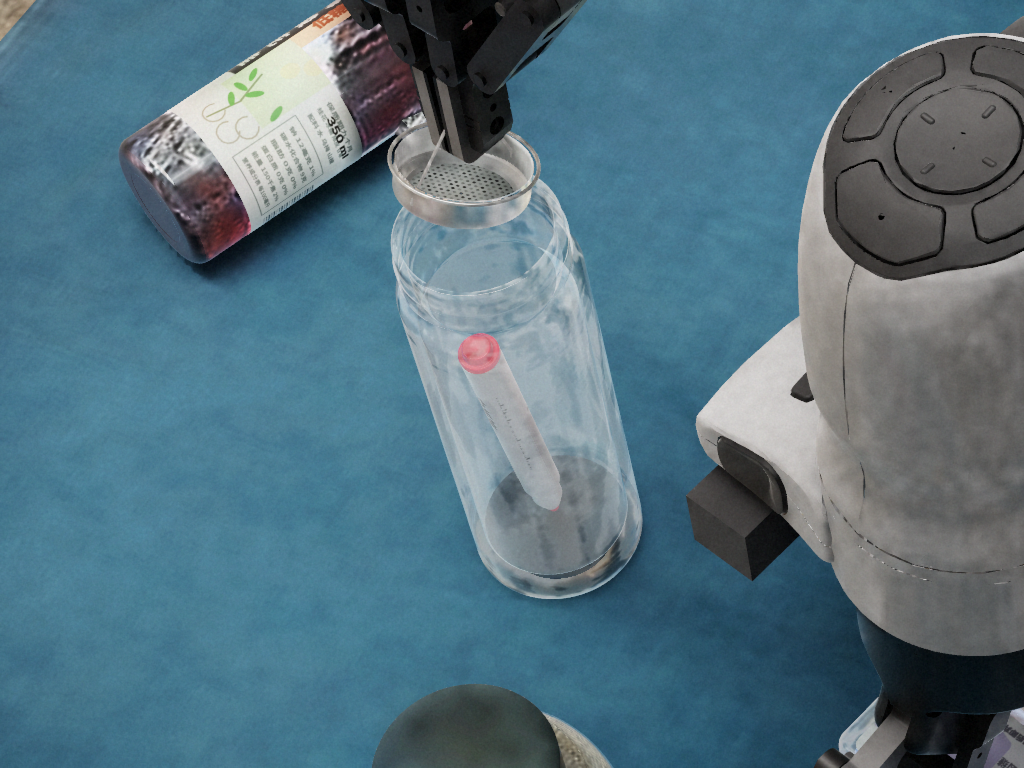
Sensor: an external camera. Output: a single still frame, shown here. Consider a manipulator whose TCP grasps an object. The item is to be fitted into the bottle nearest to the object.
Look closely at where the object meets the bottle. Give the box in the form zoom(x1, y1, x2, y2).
zoom(270, 20, 590, 340)
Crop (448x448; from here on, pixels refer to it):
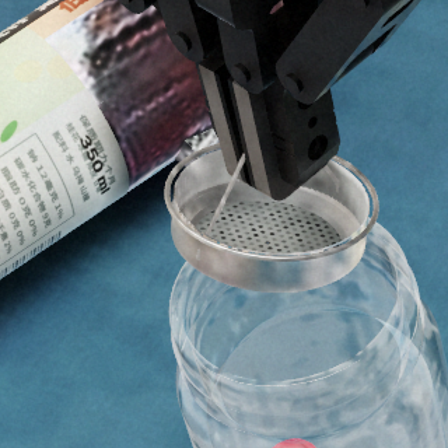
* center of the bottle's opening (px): [288, 292]
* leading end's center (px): [267, 244]
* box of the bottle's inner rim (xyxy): [179, 209, 398, 379]
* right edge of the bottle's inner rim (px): [395, 262]
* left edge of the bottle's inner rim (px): [181, 322]
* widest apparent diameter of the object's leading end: 184 px
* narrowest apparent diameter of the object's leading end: 104 px
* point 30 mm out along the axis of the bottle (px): [265, 210]
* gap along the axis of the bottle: 14 mm
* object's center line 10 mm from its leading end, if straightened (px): [259, 216]
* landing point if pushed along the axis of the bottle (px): [278, 281]
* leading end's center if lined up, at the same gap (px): [278, 256]

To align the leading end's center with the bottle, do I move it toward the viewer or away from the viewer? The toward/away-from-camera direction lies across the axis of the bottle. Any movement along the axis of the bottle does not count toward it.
toward

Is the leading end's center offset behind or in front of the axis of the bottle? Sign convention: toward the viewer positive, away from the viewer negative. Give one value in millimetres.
-5

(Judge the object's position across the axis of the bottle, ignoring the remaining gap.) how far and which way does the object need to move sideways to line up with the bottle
2 mm right

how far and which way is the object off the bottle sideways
2 mm left

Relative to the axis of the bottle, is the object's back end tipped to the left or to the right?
right

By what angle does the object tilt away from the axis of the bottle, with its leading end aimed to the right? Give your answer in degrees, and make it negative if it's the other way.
-17

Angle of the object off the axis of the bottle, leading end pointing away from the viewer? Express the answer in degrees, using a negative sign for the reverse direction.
-11

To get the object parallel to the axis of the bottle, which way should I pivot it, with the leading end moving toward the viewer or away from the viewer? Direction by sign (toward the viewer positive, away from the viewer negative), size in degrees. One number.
-11
